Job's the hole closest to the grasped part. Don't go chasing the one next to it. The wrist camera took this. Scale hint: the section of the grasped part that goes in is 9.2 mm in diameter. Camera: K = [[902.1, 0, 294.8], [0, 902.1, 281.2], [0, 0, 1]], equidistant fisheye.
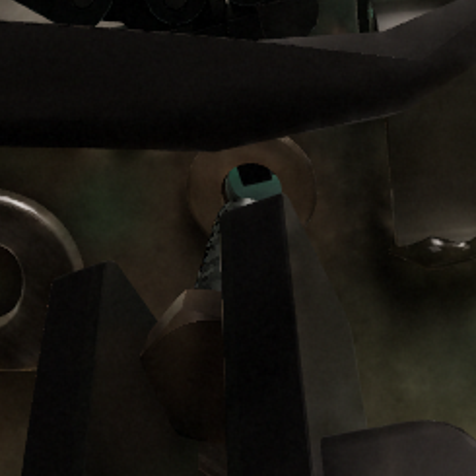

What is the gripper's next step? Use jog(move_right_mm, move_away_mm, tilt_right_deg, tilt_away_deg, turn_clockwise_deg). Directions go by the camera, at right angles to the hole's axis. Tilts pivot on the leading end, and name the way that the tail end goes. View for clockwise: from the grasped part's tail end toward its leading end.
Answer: jog(-0.4, 4.1, -1, -2, 0)
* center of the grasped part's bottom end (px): [245, 225]
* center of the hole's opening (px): [251, 193]
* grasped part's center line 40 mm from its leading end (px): [219, 353]
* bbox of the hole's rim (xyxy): [220, 163, 281, 222]
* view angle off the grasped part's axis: 20 degrees
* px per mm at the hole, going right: 5.5
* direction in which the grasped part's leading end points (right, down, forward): [0.02, -0.39, 0.92]
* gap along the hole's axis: 31.4 mm
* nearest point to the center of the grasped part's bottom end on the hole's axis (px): [236, 250]
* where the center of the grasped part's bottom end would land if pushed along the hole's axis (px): [258, 172]
